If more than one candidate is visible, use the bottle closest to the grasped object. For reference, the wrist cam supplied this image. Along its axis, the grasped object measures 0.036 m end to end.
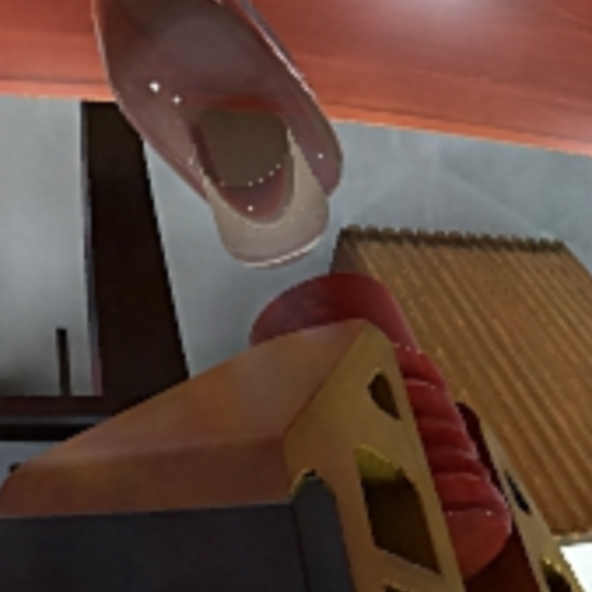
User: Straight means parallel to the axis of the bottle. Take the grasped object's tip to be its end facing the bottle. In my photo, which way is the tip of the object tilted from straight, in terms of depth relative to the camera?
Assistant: Toward the camera
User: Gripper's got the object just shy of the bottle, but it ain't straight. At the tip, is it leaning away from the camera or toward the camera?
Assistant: Toward
